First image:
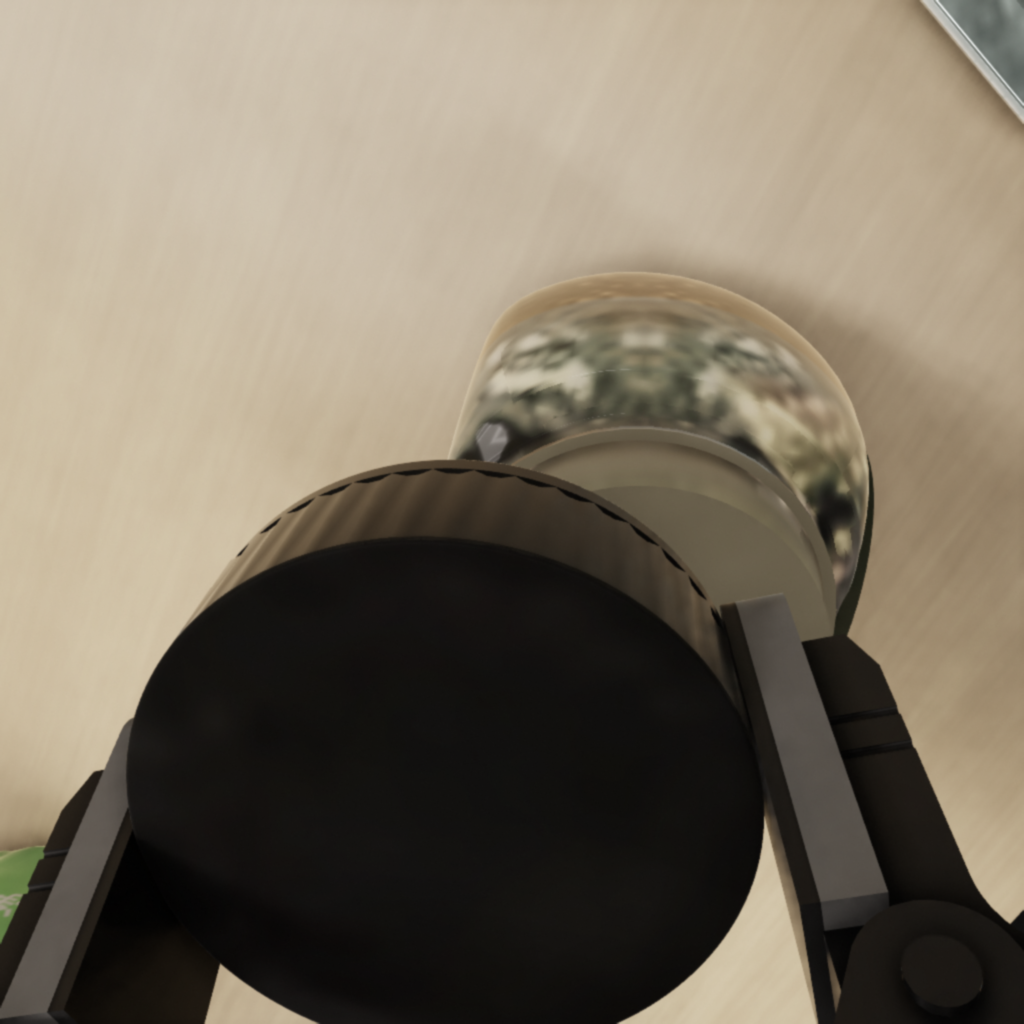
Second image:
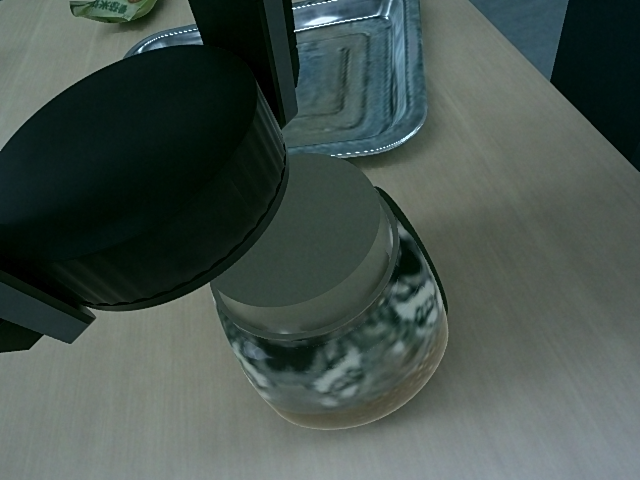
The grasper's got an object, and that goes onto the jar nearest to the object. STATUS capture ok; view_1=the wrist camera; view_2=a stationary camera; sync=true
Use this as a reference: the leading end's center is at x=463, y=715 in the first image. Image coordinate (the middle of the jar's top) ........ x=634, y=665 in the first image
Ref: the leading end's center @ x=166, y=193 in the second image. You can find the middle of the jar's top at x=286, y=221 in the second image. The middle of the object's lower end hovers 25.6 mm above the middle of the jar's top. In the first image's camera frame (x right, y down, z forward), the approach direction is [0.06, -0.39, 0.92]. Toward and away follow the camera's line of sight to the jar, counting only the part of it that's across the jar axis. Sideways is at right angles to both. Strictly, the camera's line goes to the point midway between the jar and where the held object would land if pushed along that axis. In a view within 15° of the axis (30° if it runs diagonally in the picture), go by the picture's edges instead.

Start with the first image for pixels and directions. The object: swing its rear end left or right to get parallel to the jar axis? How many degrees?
0.0°
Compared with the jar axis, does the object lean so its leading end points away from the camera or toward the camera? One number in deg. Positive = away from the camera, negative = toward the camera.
0.2
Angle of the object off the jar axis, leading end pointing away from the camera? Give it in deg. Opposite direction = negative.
0.2
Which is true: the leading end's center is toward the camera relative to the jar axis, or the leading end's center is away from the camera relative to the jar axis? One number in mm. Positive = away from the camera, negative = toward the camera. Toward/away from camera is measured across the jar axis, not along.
-8
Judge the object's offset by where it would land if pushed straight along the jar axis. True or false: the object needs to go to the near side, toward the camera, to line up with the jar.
False
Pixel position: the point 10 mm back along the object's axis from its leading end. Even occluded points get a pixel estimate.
x=453, y=769
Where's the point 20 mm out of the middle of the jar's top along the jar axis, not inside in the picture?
x=643, y=751
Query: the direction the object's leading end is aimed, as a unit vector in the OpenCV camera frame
[0.06, -0.39, 0.92]
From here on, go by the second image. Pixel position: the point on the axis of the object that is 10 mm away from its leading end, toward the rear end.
x=143, y=164
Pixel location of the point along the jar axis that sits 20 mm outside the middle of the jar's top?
x=262, y=174
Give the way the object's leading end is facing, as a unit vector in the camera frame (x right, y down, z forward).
[0.24, 0.56, 0.79]
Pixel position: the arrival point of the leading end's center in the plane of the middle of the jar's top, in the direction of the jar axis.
x=213, y=249
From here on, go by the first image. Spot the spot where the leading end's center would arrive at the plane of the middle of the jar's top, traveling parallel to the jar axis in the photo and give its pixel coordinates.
x=483, y=608
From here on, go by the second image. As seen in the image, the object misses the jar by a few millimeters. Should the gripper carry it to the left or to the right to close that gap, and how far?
To the right, 22 mm
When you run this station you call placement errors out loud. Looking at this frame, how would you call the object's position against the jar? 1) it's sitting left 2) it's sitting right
1
